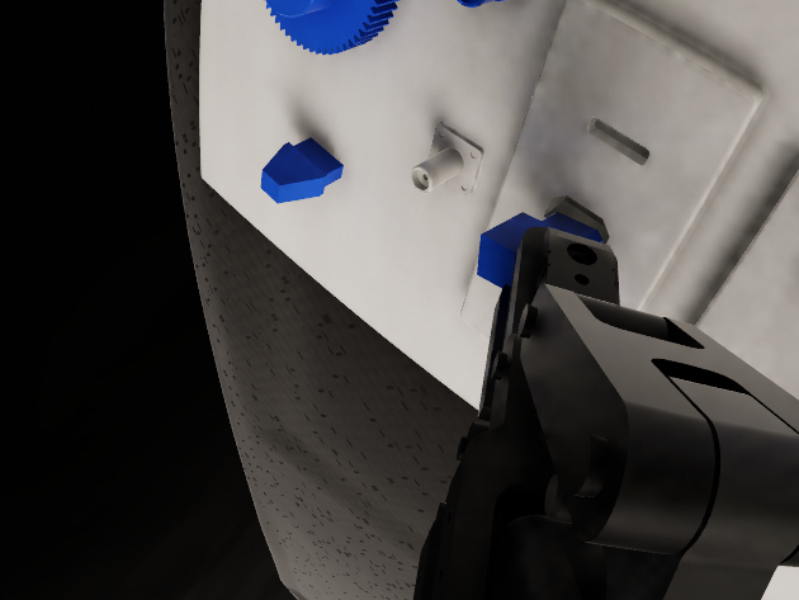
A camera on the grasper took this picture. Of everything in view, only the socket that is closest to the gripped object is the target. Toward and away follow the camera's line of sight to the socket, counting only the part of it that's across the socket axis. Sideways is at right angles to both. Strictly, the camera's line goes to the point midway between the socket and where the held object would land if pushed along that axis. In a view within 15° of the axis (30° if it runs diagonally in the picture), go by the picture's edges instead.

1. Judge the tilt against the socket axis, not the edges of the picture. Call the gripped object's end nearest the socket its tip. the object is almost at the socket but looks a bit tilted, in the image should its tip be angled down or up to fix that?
its tip should be angled up.
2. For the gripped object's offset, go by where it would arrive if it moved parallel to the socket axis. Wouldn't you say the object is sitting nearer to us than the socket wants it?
No
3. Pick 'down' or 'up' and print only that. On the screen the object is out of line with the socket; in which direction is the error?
down
